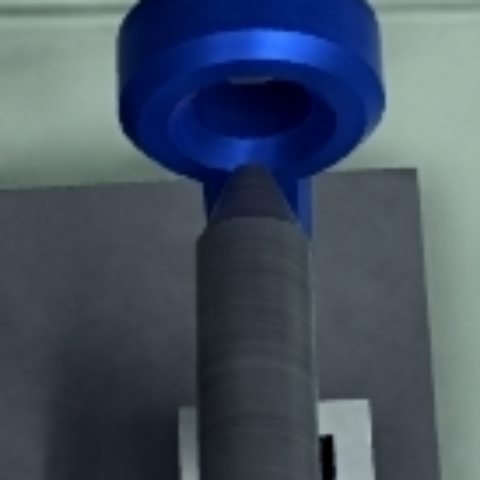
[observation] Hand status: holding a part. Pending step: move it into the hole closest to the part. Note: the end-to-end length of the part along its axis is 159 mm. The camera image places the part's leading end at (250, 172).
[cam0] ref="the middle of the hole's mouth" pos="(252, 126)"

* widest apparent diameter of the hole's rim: 156 px
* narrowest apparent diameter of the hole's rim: 86 px
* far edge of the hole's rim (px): (253, 168)
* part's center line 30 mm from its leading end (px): (257, 427)
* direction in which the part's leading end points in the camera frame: [-0.02, -0.92, 0.40]
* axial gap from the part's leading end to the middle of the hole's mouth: 4.1 mm
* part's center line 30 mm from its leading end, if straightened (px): (261, 433)
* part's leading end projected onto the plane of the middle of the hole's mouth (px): (249, 139)
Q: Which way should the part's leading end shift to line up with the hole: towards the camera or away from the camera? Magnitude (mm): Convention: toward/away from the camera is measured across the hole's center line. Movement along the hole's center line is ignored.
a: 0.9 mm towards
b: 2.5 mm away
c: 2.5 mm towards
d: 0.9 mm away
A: c
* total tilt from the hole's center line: 3°
